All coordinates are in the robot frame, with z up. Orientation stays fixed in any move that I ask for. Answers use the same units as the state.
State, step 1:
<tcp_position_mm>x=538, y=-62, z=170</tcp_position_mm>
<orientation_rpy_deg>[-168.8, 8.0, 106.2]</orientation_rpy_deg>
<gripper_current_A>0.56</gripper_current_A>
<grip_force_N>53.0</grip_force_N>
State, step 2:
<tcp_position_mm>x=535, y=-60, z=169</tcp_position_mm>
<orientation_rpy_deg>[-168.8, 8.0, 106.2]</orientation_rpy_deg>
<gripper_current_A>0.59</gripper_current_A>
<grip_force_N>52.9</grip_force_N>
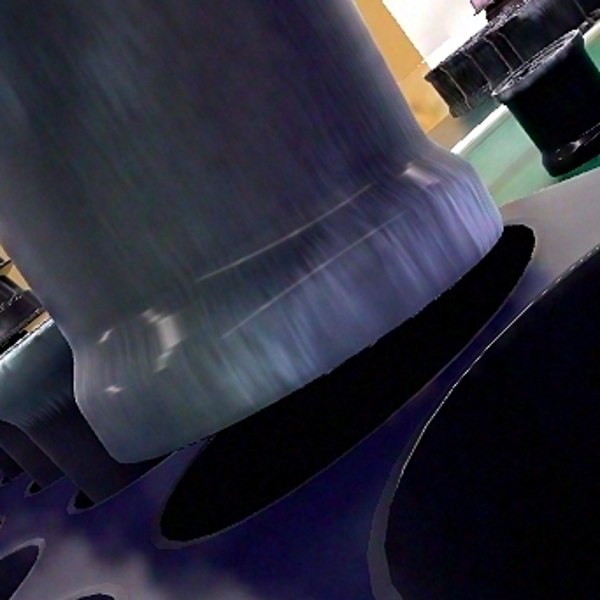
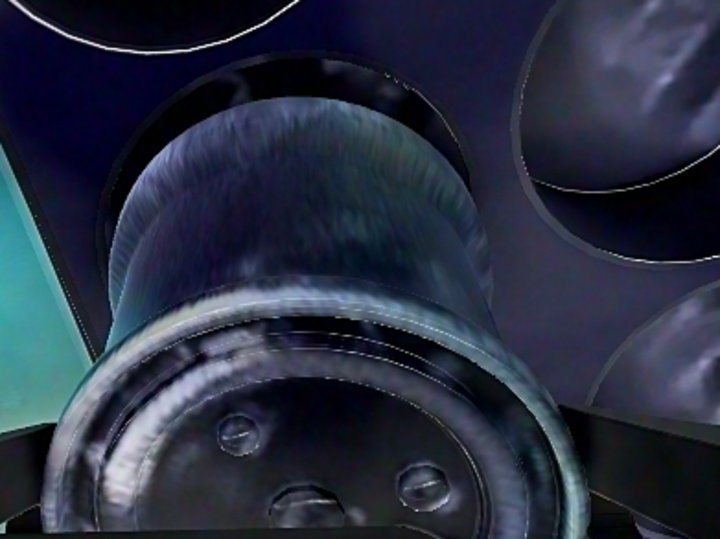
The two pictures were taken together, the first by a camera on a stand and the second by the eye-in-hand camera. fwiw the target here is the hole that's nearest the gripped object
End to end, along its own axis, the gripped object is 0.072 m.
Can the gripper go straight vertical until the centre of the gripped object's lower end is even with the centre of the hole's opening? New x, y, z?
x=535, y=-60, z=162
